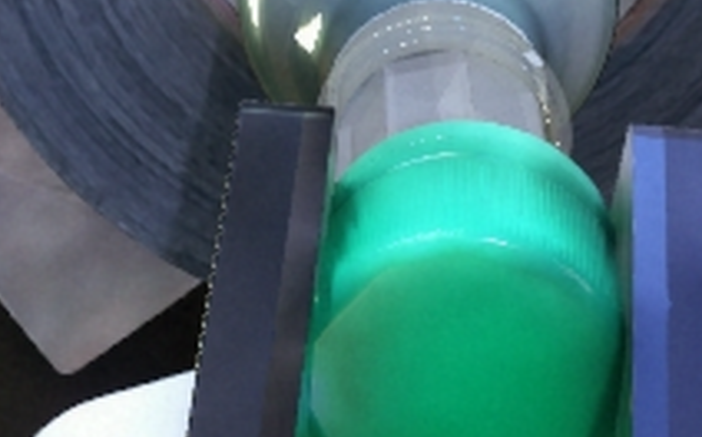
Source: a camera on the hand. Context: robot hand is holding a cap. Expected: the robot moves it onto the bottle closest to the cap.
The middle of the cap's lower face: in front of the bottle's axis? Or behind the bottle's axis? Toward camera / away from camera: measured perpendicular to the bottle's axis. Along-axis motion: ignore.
In front
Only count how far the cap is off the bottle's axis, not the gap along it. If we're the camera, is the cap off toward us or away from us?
toward us
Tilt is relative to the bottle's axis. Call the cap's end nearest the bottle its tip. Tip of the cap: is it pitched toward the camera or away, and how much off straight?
Toward, 3°
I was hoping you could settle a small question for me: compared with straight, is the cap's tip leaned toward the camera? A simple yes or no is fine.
Yes
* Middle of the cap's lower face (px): (464, 258)
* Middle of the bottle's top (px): (450, 216)
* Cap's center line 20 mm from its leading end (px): (462, 386)
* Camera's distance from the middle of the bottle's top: 17.4 cm
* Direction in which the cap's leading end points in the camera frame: [0.12, -0.35, 0.93]
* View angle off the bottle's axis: 24°
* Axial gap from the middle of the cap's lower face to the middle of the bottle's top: 13 mm
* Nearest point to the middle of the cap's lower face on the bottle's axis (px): (457, 281)
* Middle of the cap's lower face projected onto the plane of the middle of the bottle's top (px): (456, 195)
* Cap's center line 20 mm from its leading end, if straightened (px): (478, 374)
